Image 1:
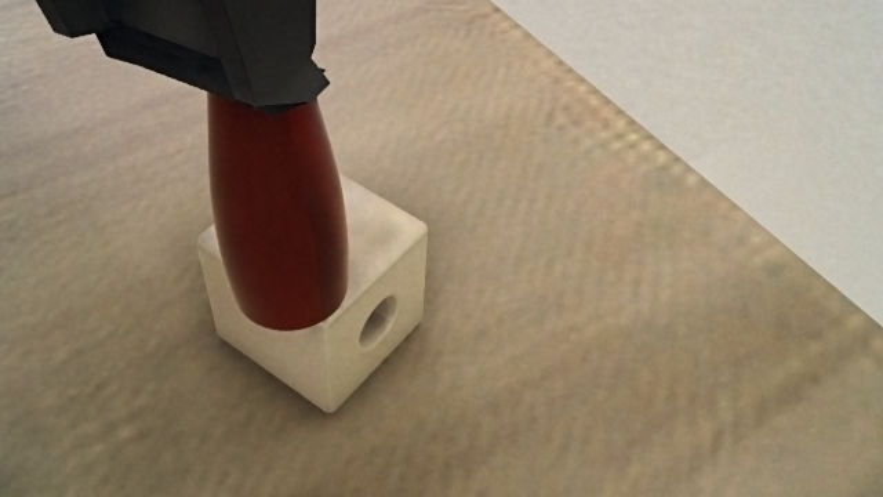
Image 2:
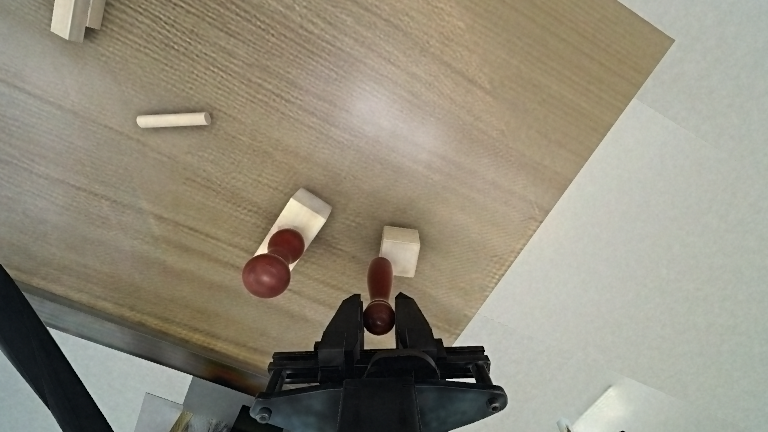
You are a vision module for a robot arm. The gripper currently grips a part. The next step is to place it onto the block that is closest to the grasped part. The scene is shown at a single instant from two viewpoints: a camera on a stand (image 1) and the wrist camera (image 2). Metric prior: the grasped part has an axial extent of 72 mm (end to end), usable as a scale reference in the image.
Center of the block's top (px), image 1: [313, 229]
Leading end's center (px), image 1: [292, 288]
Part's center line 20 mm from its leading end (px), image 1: [277, 198]
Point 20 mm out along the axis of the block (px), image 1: [309, 142]
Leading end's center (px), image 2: [380, 267]
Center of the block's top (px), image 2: [398, 259]
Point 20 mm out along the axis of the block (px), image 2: [400, 273]
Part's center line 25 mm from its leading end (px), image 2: [379, 283]
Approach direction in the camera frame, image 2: [-0.01, -0.35, 0.94]
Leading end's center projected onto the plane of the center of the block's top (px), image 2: [380, 265]
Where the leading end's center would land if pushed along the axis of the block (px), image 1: [292, 297]

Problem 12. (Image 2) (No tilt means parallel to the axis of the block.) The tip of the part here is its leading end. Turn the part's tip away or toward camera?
toward

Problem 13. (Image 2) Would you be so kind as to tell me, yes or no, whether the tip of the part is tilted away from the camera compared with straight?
Yes

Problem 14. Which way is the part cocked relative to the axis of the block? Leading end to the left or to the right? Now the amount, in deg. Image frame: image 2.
0°

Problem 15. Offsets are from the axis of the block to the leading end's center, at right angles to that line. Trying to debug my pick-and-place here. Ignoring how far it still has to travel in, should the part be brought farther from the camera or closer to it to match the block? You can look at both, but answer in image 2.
Closer

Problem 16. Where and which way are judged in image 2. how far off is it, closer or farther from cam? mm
farther, 5 mm

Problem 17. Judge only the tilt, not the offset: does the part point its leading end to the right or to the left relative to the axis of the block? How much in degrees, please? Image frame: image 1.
3° right

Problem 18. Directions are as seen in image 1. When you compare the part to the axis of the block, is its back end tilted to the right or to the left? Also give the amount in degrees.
3° left

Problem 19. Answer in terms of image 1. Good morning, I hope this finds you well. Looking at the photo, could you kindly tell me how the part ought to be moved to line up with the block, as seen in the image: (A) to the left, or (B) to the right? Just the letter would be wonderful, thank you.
B

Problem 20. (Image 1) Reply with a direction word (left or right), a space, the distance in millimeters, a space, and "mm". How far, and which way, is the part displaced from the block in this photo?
left 4 mm
